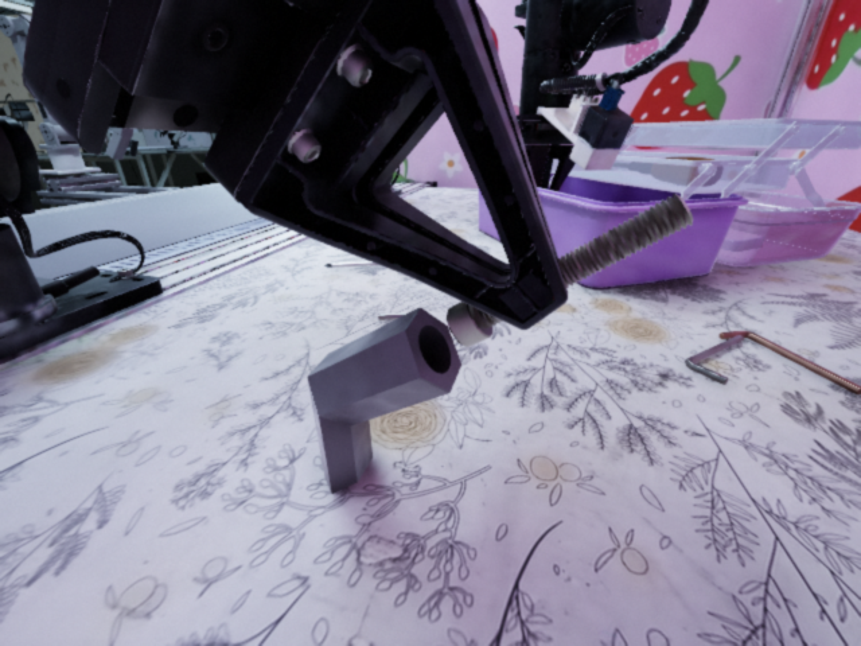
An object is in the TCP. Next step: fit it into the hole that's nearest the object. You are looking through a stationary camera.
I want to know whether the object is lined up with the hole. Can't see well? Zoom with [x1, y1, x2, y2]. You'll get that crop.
[360, 210, 640, 490]
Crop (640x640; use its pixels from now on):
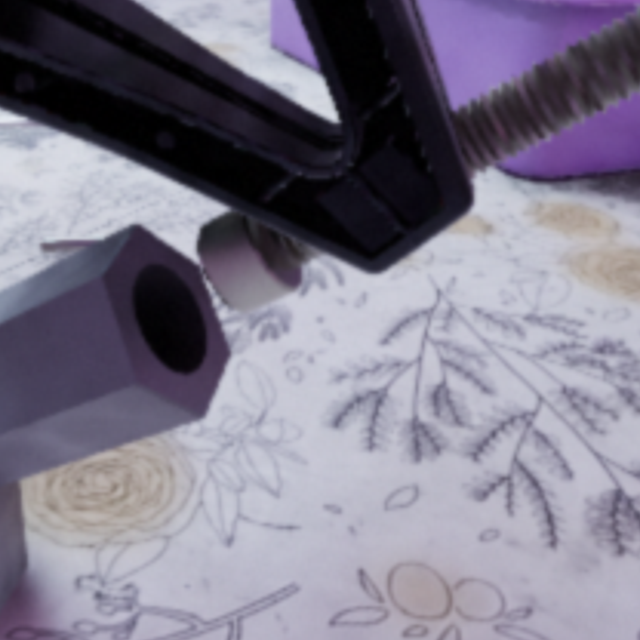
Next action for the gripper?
Swing the object's back end 4 degrees toward the bottom of the picture and 4 degrees nearer to the camera, pivoting on its leading end. Move the object 3 mm toward the bottom of the picture and 4 mm nearer to the camera. Then slide it straight in.
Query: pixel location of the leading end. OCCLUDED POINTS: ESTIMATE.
[224, 270]
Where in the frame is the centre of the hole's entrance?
[171, 318]
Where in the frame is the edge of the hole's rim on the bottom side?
[194, 372]
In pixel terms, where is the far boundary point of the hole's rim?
[198, 305]
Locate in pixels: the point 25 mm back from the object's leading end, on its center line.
[395, 179]
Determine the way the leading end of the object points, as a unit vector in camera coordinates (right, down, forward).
[-0.77, 0.43, 0.47]
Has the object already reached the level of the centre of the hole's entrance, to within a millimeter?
No
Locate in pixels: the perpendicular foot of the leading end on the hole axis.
[221, 297]
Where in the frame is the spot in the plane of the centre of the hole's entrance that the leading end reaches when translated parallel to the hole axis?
[175, 291]
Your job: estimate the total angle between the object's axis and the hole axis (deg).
6
